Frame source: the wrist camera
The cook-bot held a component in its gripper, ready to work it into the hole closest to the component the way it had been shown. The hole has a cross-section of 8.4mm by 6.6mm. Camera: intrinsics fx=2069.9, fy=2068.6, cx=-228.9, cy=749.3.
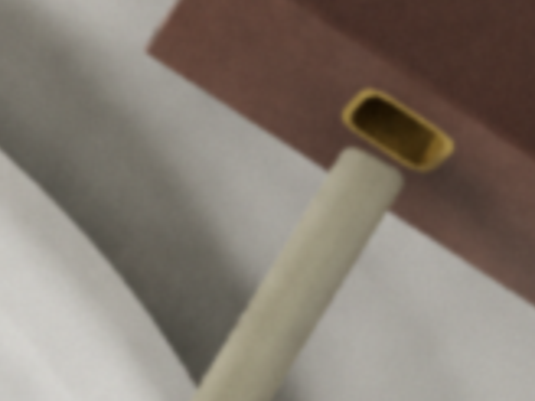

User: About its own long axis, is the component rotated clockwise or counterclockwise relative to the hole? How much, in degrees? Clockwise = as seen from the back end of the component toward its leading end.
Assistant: Counterclockwise, 8°
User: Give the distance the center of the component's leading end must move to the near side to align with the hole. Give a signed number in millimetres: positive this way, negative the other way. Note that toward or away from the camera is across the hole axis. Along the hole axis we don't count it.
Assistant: -0.2
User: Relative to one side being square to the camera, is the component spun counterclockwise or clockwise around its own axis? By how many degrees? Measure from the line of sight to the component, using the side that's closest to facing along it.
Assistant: 0°
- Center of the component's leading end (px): (372, 168)
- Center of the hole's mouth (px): (396, 131)
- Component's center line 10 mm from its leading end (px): (318, 257)
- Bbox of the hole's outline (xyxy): [350, 96, 444, 165]
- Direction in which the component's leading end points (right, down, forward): [0.53, -0.83, 0.15]
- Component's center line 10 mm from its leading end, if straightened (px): (318, 258)
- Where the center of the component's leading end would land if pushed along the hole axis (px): (396, 129)
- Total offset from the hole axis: 0.3 mm
